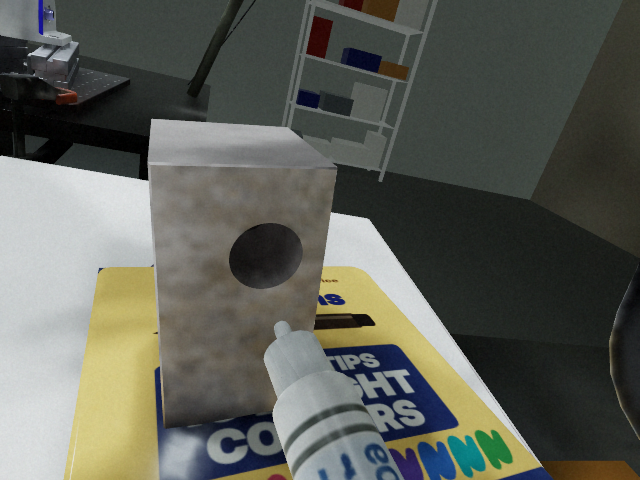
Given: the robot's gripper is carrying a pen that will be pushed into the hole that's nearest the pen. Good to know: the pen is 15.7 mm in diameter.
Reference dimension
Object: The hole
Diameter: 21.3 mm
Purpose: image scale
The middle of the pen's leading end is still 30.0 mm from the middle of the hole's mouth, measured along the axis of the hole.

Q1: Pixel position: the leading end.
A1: (279, 323)

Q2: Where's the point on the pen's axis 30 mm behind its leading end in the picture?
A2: (335, 453)

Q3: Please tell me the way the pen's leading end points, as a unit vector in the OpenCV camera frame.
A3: [-0.38, -0.56, 0.73]

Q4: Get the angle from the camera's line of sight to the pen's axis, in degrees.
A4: 50°

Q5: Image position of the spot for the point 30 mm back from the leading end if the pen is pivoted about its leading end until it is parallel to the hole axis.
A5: (326, 440)

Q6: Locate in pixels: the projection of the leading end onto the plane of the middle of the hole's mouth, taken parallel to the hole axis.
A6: (253, 257)

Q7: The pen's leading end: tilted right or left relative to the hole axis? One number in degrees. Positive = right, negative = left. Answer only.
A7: -1

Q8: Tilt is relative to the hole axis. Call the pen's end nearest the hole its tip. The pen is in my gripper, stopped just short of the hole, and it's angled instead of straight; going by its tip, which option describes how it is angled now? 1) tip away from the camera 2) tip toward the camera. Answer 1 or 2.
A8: 2

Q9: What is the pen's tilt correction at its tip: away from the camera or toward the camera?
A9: The tip needs 9° away from the camera.

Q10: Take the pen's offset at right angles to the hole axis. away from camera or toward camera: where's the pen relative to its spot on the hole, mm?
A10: toward camera, 1.8 mm

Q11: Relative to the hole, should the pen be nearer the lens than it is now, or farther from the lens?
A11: Farther

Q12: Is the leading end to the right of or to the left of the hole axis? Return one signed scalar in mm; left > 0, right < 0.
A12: 3.6

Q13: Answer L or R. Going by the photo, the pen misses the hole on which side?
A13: L
